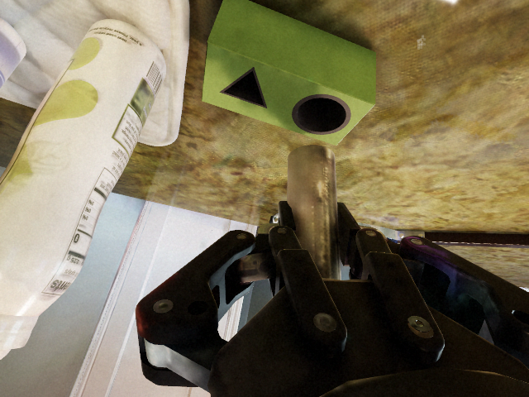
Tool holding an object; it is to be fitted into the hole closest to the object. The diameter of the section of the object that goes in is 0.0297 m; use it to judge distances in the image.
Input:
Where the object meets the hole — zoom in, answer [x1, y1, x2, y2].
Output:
[170, 70, 390, 290]
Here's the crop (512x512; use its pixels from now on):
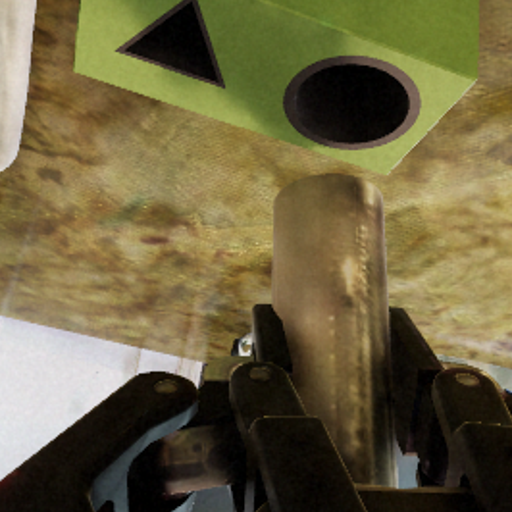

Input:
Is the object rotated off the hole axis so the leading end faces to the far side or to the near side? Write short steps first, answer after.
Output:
If it were straight, the object would be seen about 56° from end-on
It's seen about 60° from end-on
Its tail end leans 60 - 56 = 4° to the far side, so its leading end points to the near side
Answer: Near side

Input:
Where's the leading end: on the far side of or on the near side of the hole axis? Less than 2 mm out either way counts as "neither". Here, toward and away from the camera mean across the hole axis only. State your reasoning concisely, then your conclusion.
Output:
Leading end at (327, 201), hole at (350, 106)
Gap along the axis ≈ 23.0 mm
Pushed straight in, it lands at (335, 135)
Its miss has a component of 29.9 px to the far side
Scale that way ≈ 2.41 px/mm
Offset = 29.9 / 2.41 = 12.4 mm
Answer: Far side

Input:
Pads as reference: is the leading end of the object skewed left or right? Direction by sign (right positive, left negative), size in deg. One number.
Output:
+1

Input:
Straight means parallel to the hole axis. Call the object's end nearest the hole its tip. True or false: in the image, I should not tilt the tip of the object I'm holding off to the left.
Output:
True

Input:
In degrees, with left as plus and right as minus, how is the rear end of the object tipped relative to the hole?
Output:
-7°

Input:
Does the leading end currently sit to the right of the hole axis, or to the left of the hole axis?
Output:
Left
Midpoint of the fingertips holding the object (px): (322, 341)
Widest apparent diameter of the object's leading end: 109 px
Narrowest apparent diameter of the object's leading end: 55 px
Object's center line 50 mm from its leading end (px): (331, 377)
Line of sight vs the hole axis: 48 degrees
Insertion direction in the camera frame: [0.17, -0.90, 0.41]
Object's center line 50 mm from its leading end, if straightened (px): (306, 371)
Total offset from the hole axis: 12.8 mm
